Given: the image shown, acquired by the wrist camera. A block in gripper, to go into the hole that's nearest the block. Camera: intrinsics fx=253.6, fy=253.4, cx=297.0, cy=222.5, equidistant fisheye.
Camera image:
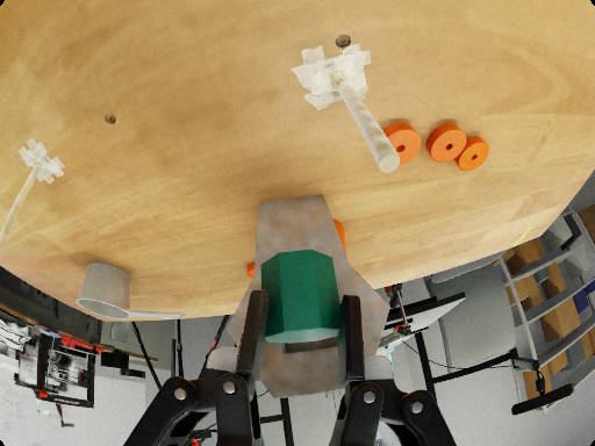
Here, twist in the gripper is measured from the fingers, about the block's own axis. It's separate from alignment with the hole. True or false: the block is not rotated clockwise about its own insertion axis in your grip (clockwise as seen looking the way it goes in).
True
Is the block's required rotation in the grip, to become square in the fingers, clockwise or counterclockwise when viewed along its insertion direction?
Clockwise
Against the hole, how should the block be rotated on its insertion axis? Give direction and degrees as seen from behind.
Anticlockwise 2°
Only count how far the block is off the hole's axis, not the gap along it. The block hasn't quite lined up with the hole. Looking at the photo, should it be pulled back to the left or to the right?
It should be pulled back to the right.
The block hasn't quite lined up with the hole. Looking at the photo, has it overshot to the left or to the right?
It has overshot to the left.
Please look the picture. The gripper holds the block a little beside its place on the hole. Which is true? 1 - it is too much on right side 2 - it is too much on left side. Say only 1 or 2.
2
